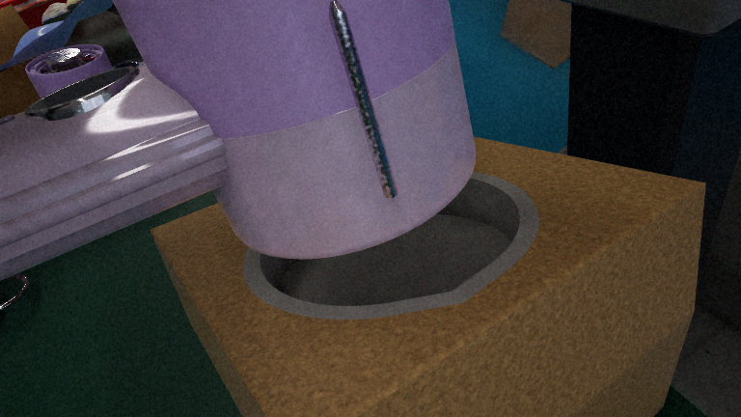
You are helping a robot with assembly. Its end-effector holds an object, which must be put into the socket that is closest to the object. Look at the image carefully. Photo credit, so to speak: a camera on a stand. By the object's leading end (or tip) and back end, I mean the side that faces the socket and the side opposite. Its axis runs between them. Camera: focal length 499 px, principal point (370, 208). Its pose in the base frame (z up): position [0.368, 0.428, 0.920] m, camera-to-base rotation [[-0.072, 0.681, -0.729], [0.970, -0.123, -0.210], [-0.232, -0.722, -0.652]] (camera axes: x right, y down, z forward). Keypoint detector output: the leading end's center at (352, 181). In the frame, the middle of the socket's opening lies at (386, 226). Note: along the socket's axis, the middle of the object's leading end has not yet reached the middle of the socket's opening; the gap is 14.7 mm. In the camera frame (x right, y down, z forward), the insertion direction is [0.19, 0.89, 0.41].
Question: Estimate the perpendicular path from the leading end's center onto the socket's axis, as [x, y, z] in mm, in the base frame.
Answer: [-1.4, 6.0, -0.5]
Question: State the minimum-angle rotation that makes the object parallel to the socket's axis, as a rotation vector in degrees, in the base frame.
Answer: [-3, -8, -1]
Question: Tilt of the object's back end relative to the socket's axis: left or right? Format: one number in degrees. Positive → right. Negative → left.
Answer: -5
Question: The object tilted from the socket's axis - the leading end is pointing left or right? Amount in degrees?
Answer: right, 5 degrees
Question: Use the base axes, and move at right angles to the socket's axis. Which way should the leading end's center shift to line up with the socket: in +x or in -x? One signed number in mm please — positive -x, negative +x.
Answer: 1.4
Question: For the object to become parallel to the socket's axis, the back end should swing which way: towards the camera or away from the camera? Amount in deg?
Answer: away, 7 degrees
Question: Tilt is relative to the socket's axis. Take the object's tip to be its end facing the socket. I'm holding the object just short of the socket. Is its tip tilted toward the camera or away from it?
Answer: Away from the camera.
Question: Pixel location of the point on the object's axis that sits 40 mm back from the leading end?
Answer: (298, 24)
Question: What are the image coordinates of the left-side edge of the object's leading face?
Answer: (235, 216)
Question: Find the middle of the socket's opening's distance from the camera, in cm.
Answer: 13.4 cm
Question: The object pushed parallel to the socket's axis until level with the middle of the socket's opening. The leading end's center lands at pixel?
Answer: (363, 231)
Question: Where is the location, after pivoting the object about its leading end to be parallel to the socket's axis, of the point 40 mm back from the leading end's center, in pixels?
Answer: (314, 17)
